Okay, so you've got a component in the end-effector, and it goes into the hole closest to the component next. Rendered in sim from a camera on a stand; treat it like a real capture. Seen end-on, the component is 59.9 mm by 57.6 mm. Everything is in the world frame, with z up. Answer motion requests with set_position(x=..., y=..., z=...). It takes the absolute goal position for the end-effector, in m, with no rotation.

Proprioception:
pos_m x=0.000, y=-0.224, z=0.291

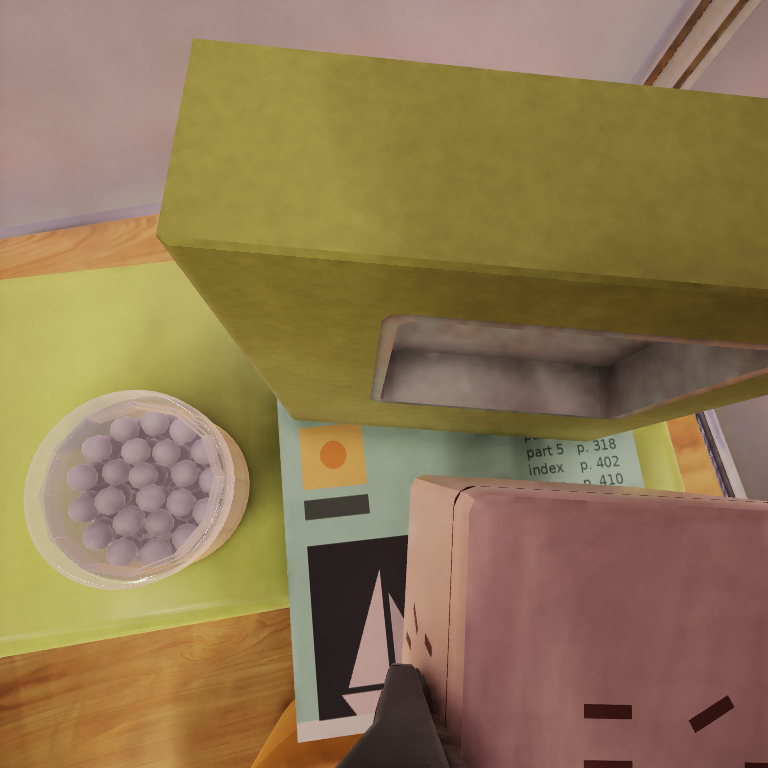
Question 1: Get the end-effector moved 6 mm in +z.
set_position(x=0.000, y=-0.224, z=0.297)
